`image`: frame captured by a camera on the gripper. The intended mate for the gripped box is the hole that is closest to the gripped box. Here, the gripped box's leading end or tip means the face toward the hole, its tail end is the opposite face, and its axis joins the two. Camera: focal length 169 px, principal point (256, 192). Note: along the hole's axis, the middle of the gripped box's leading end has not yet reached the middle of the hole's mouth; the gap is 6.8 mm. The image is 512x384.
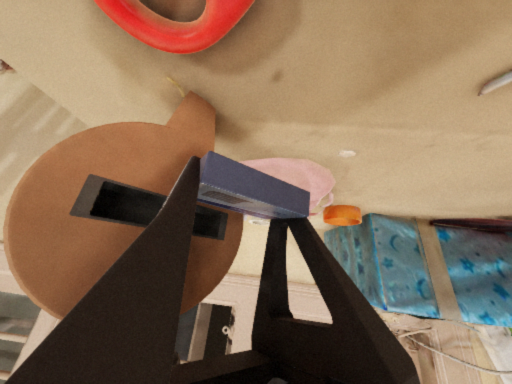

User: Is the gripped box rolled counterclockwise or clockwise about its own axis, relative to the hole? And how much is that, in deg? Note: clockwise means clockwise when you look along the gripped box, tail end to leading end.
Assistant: clockwise, 1 deg

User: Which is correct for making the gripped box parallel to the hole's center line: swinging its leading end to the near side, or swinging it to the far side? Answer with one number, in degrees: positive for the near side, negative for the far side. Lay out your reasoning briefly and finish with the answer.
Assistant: If it were straight, the gripped box would be seen about 37° from end-on
It's seen about 25° from end-on
Its tail end leans 37 - 25 = 12° to the near side, so its leading end points to the far side
Final answer: 12

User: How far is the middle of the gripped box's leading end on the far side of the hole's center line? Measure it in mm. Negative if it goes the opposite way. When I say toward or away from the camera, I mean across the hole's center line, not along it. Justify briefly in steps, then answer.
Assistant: Leading end at (229, 199), hole at (171, 214)
Gap along the axis ≈ 6.8 mm
Pushed straight in, it lands at (223, 200)
Its miss has a component of 53.2 px to the far side
Scale that way ≈ 1.73 px/mm
Offset = 53.2 / 1.73 = 30.8 mm
Final answer: 30.8
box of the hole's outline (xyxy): [88, 180, 221, 237]
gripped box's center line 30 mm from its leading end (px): (257, 188)
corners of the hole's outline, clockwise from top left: (103, 180), (221, 213), (217, 237), (88, 215)
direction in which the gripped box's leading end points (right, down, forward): [-0.53, 0.18, 0.83]
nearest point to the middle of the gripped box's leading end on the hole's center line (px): (176, 212)
